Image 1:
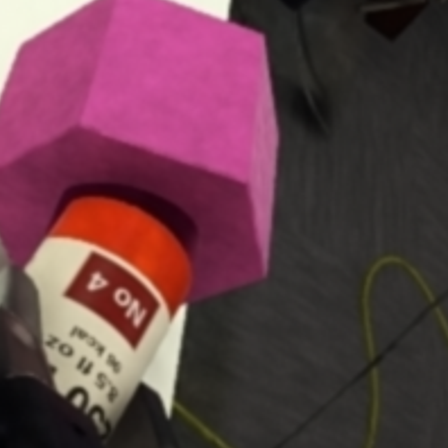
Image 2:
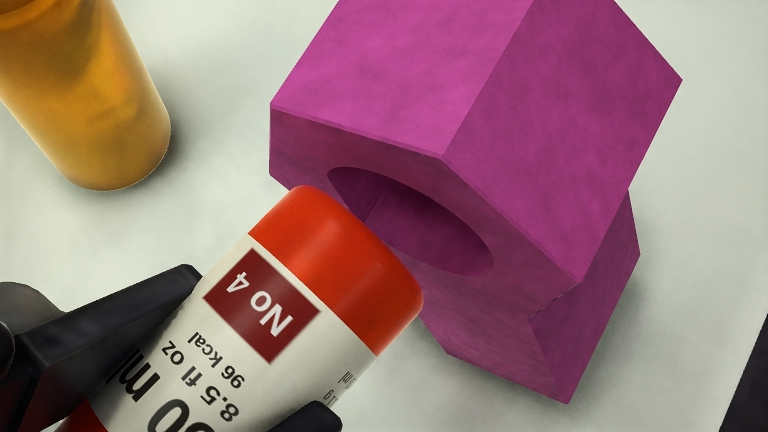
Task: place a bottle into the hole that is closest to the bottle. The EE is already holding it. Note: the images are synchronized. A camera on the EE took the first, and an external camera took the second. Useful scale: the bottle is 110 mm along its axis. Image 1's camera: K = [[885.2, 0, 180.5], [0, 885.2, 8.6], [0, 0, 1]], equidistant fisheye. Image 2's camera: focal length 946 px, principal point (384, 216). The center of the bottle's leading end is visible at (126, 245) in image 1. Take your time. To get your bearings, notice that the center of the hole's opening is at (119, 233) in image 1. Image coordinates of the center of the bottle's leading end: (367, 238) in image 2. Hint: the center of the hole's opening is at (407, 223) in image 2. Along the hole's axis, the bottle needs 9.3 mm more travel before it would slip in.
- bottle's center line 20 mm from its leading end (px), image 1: (83, 313)
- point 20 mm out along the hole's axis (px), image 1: (103, 307)
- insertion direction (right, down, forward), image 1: [0.13, -0.63, 0.76]
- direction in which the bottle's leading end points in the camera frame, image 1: [0.38, -0.53, 0.76]
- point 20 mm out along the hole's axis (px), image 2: (357, 310)
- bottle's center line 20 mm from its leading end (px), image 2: (291, 317)
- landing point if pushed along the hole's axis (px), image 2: (391, 197)
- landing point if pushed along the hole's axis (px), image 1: (133, 211)
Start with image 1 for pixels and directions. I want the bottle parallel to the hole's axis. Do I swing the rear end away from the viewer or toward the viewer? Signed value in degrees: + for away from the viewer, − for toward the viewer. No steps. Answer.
+2
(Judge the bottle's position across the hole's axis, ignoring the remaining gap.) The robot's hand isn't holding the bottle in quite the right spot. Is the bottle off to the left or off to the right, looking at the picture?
It's off to the right.
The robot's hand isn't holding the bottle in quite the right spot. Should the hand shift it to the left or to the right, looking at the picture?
It should shift it to the left.
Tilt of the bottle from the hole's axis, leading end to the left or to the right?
right
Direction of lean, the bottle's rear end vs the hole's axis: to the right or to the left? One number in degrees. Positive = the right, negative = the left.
-16
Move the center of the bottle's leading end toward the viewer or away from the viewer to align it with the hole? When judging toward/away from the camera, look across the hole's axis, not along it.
away
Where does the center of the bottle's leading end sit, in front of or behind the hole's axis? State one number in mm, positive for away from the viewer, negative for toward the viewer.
-9.8
